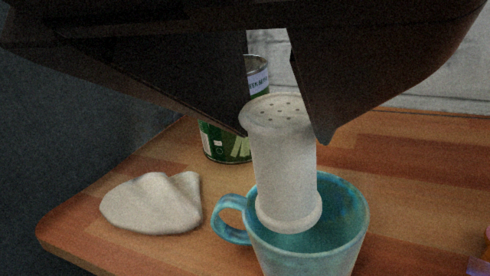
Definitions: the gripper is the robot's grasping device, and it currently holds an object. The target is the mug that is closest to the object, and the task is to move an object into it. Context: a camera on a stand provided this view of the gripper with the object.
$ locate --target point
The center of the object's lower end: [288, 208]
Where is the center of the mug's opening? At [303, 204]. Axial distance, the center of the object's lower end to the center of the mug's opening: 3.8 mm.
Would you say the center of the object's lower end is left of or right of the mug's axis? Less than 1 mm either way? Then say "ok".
Left

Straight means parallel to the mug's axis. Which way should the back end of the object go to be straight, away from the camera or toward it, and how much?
Away from the camera, 5 degrees.

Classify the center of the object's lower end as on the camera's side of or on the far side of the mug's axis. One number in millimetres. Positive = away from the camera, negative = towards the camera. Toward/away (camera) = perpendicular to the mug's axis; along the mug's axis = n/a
-6.5

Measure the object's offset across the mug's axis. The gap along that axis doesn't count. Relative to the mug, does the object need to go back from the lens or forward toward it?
Back from the lens, 6.5 mm.

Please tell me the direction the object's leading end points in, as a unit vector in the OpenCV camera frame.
[0.14, 0.82, 0.55]

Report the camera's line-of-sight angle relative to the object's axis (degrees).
42°

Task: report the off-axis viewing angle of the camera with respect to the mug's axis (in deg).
48°

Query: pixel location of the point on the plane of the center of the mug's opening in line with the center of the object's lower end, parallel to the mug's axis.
[288, 214]
